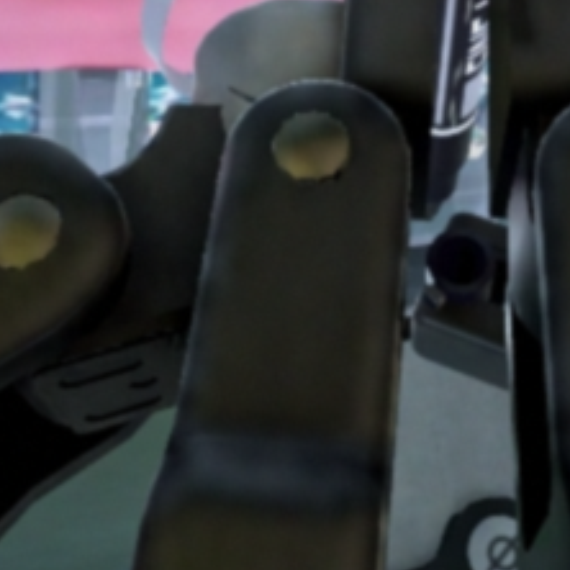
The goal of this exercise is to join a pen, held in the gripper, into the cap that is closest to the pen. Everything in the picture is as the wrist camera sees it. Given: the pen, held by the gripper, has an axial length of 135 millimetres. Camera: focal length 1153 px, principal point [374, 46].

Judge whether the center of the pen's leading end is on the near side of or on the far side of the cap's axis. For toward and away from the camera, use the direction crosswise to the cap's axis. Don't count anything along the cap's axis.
far side

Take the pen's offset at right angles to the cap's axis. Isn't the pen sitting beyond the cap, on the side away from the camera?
Yes

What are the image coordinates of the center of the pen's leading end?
[428, 219]

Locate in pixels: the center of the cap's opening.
[461, 260]

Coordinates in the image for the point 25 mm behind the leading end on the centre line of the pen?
[435, 151]

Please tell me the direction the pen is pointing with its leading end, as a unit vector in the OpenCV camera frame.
[0.00, 0.51, 0.86]

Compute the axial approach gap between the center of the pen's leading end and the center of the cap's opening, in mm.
0
